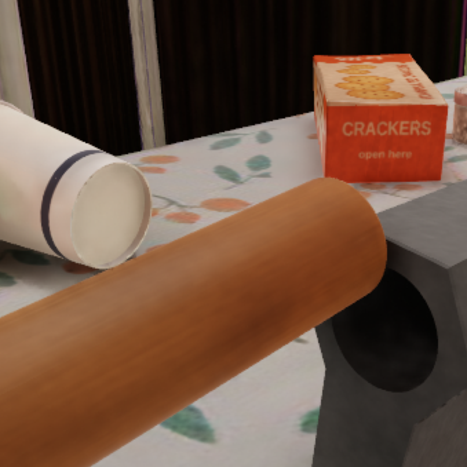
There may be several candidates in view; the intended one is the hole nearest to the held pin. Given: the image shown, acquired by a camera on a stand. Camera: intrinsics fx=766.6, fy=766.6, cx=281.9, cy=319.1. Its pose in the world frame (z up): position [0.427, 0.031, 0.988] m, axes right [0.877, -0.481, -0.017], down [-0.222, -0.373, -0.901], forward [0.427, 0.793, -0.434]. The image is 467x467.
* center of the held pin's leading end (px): (339, 237)
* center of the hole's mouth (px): (381, 329)
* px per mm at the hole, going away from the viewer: 3.5
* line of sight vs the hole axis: 44 degrees
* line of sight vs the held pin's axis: 46 degrees
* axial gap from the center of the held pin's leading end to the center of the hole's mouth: 1.7 mm
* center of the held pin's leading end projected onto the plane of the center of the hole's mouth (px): (344, 235)
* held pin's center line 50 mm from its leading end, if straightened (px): (139, 315)
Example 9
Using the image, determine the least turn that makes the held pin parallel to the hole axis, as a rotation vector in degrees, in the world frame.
[-2, 5, -1]
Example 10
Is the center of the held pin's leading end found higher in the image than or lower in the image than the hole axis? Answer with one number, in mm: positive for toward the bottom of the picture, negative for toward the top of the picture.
-20.9
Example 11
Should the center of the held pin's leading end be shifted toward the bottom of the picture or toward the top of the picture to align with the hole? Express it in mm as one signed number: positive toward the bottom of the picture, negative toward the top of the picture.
20.9
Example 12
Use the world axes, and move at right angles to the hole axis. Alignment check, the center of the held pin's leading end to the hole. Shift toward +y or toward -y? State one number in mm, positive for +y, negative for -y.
-10.0
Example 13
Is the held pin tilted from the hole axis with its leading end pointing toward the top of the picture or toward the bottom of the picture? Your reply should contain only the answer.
up
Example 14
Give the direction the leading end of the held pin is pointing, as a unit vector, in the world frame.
[0.95, 0.31, 0.09]
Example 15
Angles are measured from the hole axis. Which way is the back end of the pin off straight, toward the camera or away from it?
Away from the camera, by 2°.
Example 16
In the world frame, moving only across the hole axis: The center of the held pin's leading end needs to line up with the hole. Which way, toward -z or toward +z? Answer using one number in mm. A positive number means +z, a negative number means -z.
-18.2
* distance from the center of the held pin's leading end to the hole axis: 20.9 mm
